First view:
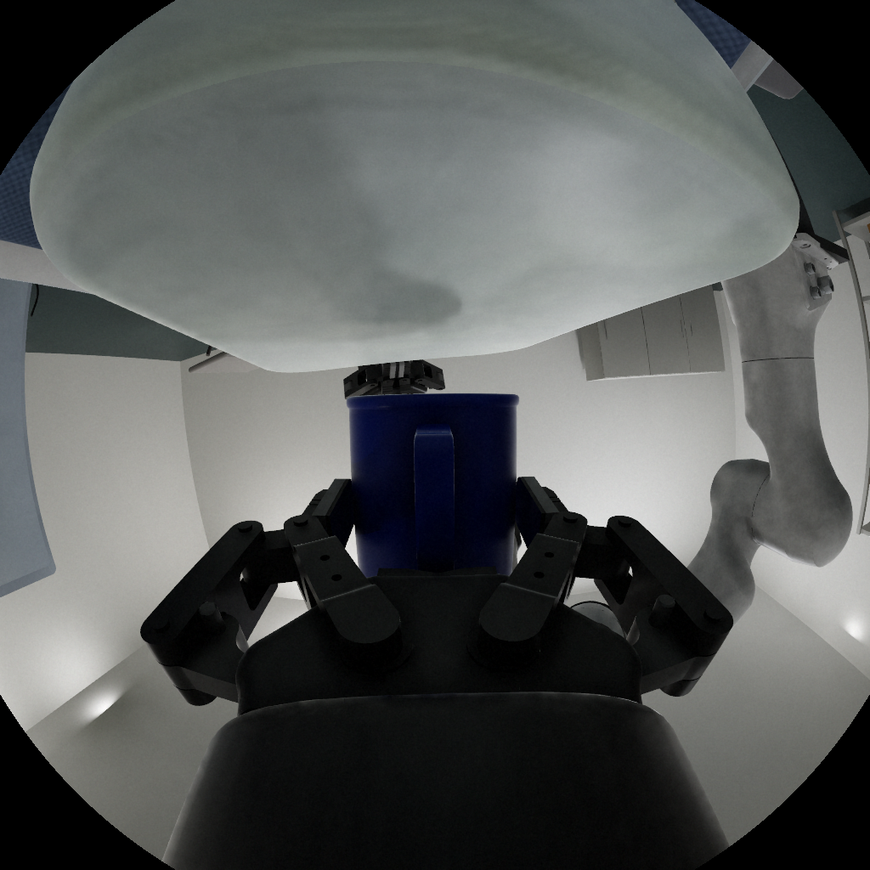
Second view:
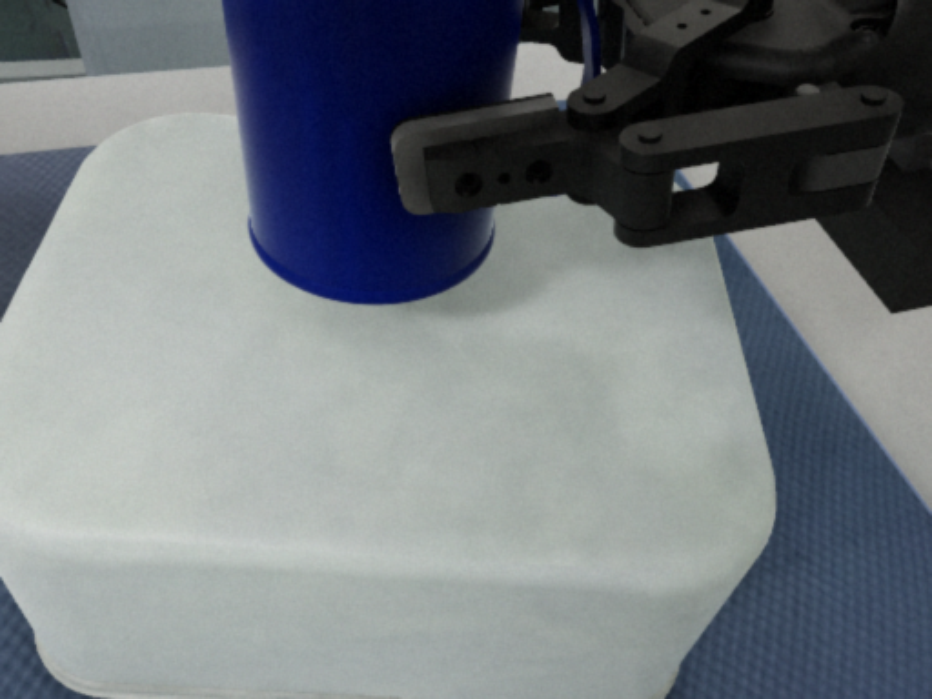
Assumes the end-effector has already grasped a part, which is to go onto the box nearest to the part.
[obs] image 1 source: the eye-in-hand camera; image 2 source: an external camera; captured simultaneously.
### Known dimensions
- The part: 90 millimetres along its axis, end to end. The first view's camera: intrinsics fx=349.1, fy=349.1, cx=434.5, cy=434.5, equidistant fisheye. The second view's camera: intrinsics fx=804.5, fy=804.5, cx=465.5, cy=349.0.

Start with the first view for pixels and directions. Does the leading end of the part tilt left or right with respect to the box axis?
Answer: Right

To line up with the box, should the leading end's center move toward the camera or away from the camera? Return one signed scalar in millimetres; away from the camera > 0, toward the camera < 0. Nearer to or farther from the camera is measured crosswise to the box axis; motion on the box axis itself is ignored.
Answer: -7

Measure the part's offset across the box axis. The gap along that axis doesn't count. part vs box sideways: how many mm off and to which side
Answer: 1 mm, left

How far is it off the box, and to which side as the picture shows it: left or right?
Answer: 1 mm to the left
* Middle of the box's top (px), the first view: (428, 324)
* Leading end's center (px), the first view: (432, 395)
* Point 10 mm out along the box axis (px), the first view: (430, 347)
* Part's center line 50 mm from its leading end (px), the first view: (434, 508)
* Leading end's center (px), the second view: (373, 225)
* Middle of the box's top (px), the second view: (394, 293)
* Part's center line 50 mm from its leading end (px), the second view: (374, 68)
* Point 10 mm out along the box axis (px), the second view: (395, 272)
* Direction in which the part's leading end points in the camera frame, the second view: [-0.09, 0.70, 0.71]
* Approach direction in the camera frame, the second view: [-0.11, 0.63, 0.77]
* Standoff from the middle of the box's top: 29 mm
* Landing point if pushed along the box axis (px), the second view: (371, 292)
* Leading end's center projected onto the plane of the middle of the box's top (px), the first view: (425, 328)
